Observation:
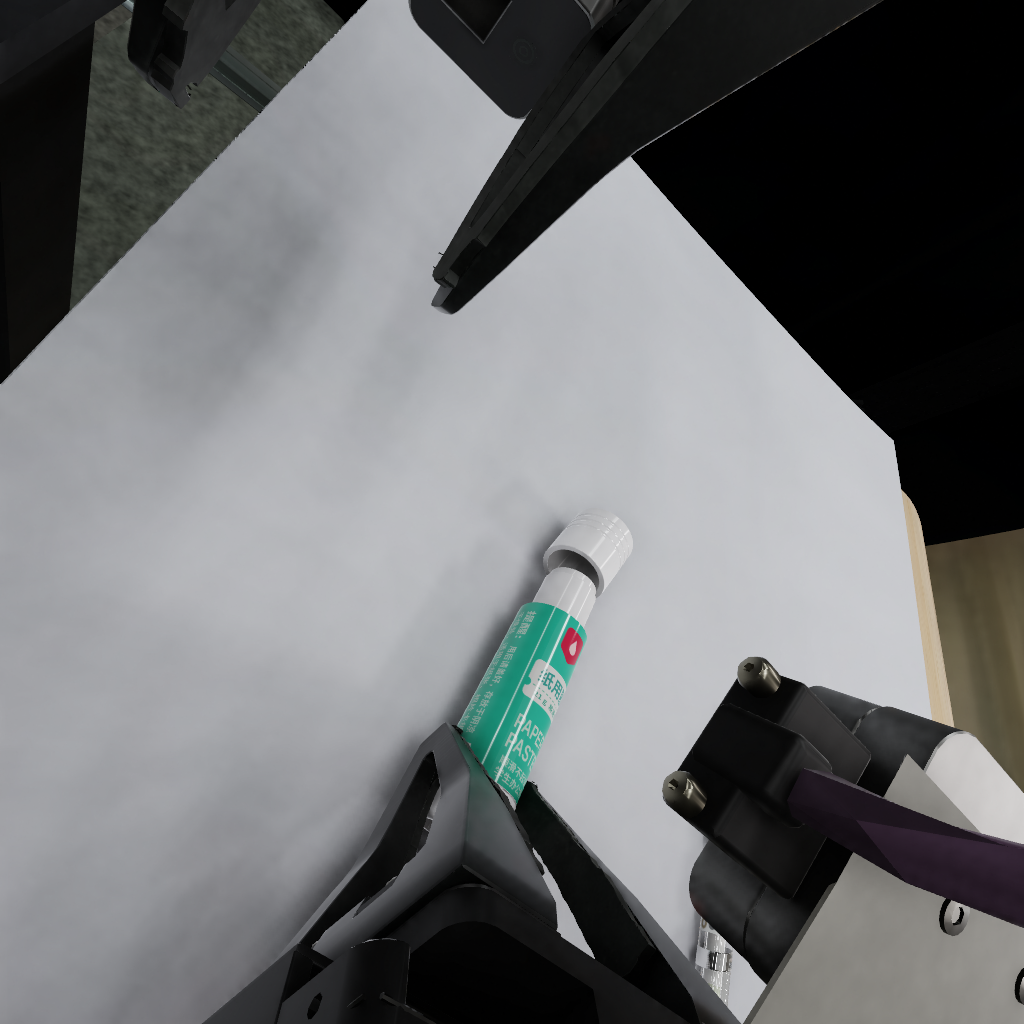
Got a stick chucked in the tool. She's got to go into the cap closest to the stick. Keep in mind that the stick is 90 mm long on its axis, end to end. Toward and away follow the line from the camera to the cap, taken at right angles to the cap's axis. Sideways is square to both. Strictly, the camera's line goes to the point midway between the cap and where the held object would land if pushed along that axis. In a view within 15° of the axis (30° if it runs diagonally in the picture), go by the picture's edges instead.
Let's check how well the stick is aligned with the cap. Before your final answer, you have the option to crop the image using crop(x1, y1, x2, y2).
crop(410, 480, 700, 770)
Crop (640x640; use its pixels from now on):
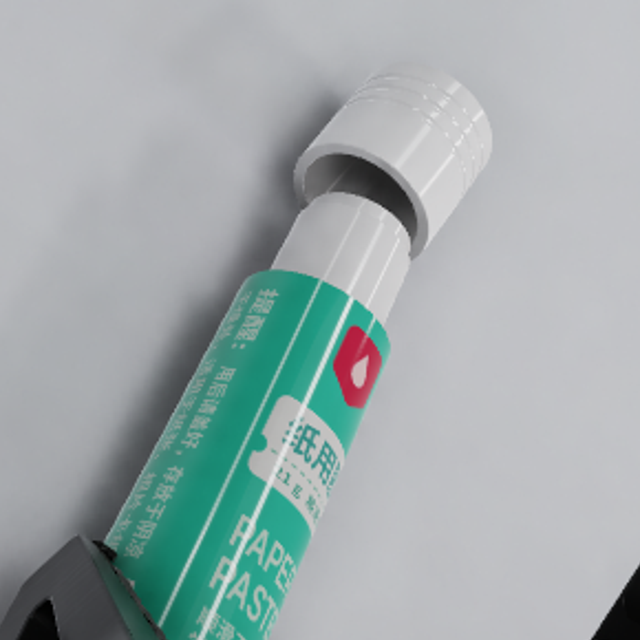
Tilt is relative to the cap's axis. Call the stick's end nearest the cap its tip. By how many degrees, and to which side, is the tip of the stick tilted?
10° to the left
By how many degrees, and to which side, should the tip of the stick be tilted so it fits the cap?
10° to the right
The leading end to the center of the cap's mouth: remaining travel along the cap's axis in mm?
3.5 mm
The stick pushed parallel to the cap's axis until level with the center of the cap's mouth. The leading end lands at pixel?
[369, 216]
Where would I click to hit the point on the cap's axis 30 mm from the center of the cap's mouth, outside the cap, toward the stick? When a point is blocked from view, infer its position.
[264, 326]
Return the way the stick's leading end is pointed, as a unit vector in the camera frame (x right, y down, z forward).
[0.42, -0.67, 0.61]
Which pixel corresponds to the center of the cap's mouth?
[359, 206]
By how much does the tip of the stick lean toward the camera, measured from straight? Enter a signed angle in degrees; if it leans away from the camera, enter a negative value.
5°
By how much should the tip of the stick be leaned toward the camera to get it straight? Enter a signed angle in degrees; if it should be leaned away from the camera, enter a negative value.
-5°
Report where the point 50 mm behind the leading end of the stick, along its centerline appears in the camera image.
[229, 498]
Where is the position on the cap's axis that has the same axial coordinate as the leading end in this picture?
[349, 218]
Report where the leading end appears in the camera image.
[359, 229]
